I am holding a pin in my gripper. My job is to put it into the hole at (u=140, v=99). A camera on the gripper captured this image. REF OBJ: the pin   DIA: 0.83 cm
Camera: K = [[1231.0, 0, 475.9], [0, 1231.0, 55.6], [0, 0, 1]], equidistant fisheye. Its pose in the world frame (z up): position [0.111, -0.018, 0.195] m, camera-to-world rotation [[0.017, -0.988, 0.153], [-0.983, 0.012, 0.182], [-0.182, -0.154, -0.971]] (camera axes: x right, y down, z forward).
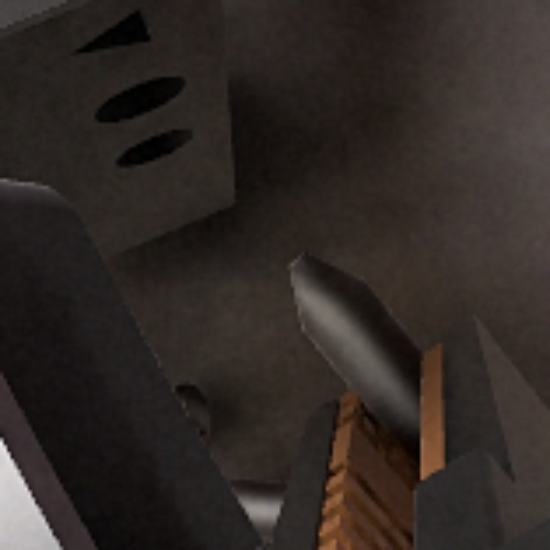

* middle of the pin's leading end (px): x=298, y=259
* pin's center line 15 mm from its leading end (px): x=385, y=368
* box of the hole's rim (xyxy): [94, 75, 186, 123]
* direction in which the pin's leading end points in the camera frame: [-0.58, -0.80, -0.15]
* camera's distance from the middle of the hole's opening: 11.6 cm
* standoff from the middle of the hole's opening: 17.5 mm
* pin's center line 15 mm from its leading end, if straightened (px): x=360, y=392
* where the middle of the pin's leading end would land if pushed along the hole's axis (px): x=231, y=110
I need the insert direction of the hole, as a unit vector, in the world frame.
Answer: [0.89, 0.46, 0.00]
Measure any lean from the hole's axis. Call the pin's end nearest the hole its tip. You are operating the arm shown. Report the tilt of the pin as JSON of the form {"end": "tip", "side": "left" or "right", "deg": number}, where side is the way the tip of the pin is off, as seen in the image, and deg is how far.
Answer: {"end": "tip", "side": "left", "deg": 14}
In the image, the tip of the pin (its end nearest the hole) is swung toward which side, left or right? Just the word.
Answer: left
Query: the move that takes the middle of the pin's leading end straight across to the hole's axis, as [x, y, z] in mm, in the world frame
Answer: [-1.1, 2.0, 17.7]
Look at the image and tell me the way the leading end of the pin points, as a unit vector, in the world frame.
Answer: [0.76, 0.54, 0.37]
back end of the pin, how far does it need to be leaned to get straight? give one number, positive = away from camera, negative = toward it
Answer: -19°
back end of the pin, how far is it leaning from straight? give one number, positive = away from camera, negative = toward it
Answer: +19°
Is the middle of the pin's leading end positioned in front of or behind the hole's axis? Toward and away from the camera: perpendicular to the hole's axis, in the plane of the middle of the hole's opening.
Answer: behind
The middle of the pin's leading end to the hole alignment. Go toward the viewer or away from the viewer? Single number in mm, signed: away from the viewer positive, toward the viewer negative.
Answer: -16.0
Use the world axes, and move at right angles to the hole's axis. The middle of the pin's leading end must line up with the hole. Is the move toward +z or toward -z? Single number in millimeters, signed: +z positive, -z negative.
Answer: 17.7
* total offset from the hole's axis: 17.9 mm
